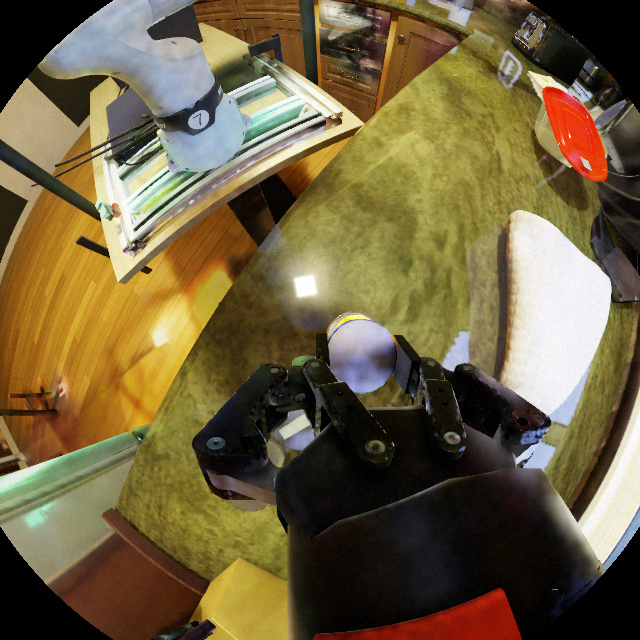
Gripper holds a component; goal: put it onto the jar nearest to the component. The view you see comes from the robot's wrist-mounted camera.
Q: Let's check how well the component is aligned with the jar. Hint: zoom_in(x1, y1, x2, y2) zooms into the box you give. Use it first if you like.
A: zoom_in(280, 290, 440, 450)
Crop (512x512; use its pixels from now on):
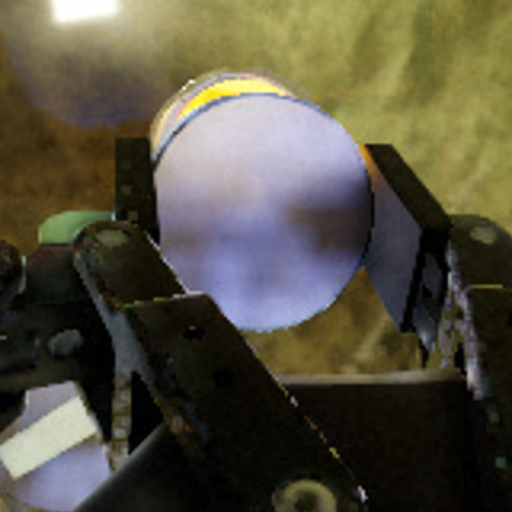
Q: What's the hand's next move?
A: Move the component 2 mm right and 11 mm up in the image. Then push it straight on.
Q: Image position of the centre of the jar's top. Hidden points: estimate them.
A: (248, 154)
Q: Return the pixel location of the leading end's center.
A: (250, 206)
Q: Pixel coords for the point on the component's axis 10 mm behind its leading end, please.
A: (257, 208)
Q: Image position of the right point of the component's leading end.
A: (361, 204)
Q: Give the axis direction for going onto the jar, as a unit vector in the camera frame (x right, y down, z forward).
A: [0.03, 0.10, 0.99]
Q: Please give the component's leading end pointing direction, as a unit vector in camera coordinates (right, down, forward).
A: [0.02, 0.09, 1.00]
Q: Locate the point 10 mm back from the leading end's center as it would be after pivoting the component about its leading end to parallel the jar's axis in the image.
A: (257, 208)
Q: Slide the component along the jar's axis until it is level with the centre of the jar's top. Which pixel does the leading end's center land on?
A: (240, 204)
